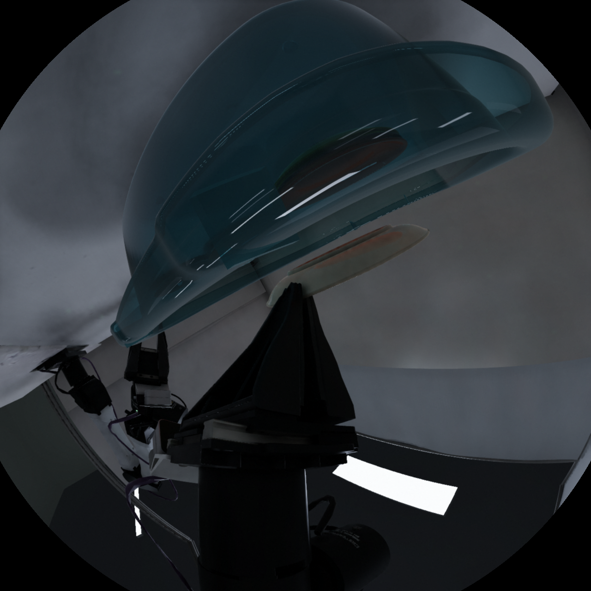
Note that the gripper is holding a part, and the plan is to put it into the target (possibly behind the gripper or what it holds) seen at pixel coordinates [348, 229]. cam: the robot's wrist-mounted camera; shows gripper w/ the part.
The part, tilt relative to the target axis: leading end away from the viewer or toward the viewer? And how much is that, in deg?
Away, 1°
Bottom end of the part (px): [338, 247]
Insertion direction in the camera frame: [-0.46, -0.88, -0.13]
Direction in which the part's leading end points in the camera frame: [-0.44, -0.89, -0.12]
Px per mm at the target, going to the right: 1.1
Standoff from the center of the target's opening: 9.7 mm
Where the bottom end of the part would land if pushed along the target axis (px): [333, 237]
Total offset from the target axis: 19.5 mm
